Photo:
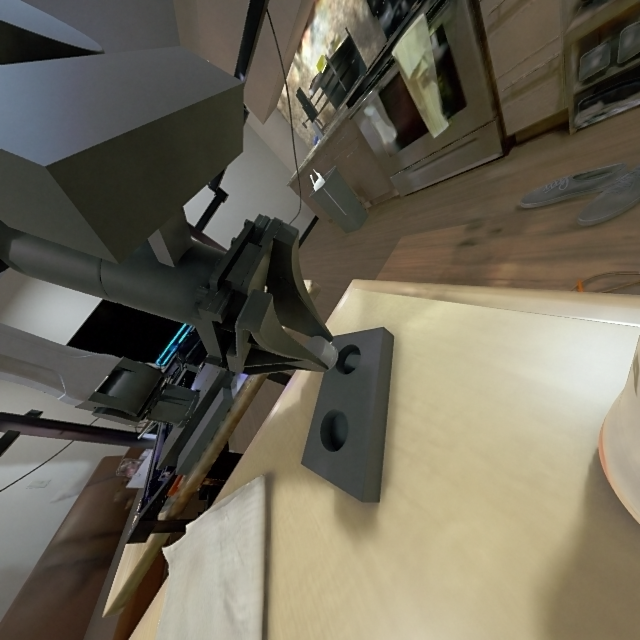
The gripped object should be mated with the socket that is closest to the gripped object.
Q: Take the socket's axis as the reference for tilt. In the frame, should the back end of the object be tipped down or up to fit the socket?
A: down
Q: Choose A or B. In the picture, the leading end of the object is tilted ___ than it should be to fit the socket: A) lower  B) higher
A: A
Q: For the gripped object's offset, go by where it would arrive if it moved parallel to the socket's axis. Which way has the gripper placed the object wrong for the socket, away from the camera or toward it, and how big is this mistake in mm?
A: Away from the camera, 19 mm.
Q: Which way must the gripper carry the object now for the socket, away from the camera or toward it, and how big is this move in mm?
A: Toward the camera, 19 mm.
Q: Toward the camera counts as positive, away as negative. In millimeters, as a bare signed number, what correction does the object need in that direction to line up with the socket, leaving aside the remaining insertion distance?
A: 19
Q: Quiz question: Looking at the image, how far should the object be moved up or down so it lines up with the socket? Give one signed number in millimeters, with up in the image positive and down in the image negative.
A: +11 mm
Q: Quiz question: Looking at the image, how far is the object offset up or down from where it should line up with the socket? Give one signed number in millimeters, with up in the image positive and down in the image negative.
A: -11 mm
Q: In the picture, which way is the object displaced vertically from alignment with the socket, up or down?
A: Down
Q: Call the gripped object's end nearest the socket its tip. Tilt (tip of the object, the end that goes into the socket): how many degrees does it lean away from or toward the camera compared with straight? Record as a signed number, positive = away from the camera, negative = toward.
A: 9°
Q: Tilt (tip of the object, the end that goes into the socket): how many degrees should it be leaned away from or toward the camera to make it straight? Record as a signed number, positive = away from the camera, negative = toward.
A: -9°
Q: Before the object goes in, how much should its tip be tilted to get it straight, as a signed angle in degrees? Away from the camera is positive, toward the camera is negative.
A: -9°
